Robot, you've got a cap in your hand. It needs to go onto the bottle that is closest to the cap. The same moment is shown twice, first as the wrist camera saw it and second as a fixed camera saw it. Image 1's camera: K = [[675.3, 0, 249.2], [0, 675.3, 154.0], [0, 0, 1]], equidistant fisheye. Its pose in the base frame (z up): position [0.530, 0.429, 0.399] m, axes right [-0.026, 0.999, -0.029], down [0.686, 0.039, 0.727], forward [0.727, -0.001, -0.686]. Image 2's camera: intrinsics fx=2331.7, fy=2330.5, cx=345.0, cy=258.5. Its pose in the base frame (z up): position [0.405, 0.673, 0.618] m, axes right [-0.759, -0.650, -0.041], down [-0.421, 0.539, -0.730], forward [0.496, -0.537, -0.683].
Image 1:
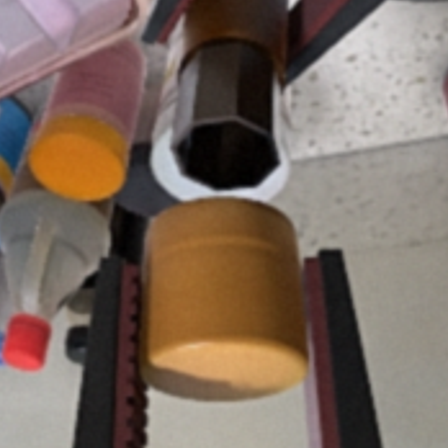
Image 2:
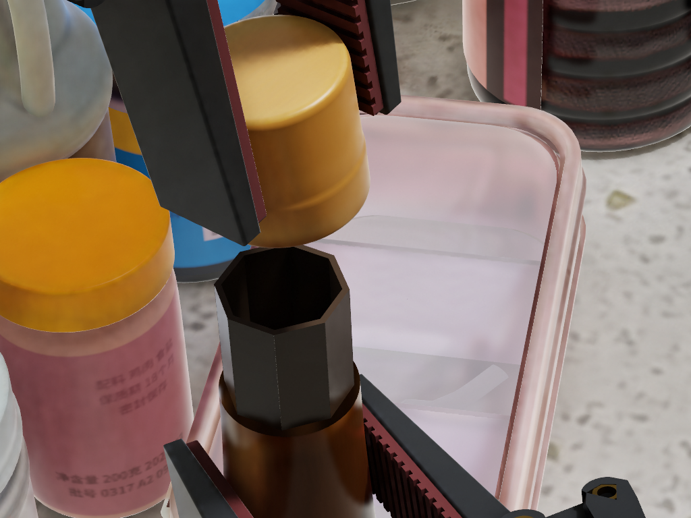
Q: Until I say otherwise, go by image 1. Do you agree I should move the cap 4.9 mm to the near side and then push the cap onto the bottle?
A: No. That move goes the wrong way. Swing the cap's back end 5° left and 4° to the near side, pivoting on its leading end. Shift the cap 4.9 mm to the far side. Then guide it straight on.
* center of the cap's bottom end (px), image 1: [221, 239]
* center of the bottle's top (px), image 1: [225, 156]
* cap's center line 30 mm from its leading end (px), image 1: [224, 367]
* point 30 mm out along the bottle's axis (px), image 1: [218, 254]
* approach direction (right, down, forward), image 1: [0.03, -0.73, 0.69]
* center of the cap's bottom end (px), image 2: [288, 191]
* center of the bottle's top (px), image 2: [281, 285]
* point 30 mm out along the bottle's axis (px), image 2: [272, 177]
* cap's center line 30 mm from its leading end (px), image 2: [263, 76]
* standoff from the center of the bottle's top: 29.3 mm
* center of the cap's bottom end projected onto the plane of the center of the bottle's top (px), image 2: [297, 297]
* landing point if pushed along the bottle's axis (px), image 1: [227, 143]
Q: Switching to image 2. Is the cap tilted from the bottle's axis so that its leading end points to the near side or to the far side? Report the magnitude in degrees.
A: 0°
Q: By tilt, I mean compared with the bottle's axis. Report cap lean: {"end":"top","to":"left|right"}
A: {"end":"top","to":"left"}
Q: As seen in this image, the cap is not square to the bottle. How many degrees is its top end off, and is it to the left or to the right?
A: 6 degrees, to the left
